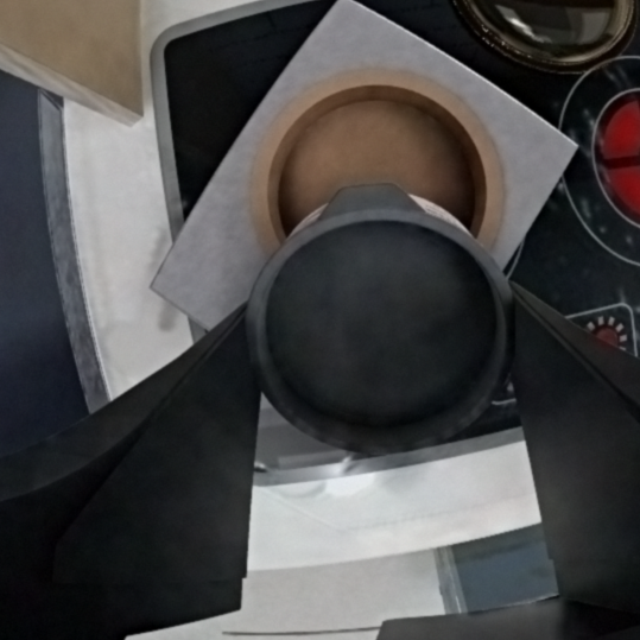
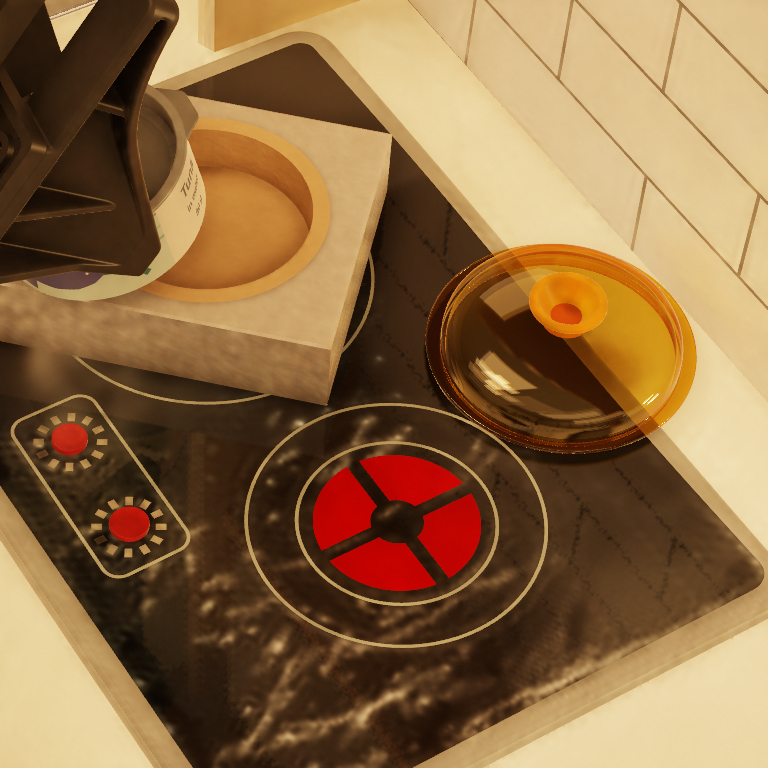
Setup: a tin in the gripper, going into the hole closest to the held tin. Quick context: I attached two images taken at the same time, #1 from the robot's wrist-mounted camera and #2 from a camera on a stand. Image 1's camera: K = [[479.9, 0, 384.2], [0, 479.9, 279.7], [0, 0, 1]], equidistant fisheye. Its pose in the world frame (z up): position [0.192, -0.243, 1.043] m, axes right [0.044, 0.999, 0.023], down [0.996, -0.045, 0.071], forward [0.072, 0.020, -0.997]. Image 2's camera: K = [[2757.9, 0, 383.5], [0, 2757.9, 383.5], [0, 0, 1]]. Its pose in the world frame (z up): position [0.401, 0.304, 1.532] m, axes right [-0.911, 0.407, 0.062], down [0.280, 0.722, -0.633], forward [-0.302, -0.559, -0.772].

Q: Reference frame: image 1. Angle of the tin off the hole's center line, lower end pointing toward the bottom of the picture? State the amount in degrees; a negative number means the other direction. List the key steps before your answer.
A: Lower end at (380, 302)
20 mm back along its center line: (381, 331)
If it were straight, that would be at (381, 312)
The difference has a component of 19.6 px toward the bottom of the picture
At about 3.96 px/mm, that's 19.6 / 3.96 = 4.9 mm
Its upper end leans asin(4.9 / 20) = 14° that way, so its lower end points toward the top of the picture
So: -14
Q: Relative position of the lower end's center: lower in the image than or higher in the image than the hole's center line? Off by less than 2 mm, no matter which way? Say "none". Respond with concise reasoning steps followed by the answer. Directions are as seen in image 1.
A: Lower end at (380, 302), hole at (377, 190)
Gap along the axis ≈ 8.6 mm
Pushed straight in, it lands at (380, 299)
Its miss has a component of 109.3 px toward the bottom of the picture
Scale that way ≈ 3.28 px/mm
Offset = 109.3 / 3.28 = 33.3 mm
So: Lower
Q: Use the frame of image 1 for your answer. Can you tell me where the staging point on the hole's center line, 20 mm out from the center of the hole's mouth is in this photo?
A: (377, 181)
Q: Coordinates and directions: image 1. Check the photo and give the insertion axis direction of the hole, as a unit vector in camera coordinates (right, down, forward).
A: [-0.02, -0.07, 1.00]
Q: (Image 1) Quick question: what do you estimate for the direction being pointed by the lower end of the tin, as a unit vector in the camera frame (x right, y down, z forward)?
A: [-0.02, -0.32, 0.95]
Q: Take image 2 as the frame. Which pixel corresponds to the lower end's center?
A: (103, 215)
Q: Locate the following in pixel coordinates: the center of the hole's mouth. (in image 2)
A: (204, 207)
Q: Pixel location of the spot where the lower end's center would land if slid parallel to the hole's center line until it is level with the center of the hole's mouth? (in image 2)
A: (103, 234)
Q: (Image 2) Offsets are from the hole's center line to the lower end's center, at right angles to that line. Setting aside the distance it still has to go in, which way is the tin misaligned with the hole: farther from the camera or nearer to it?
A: Nearer
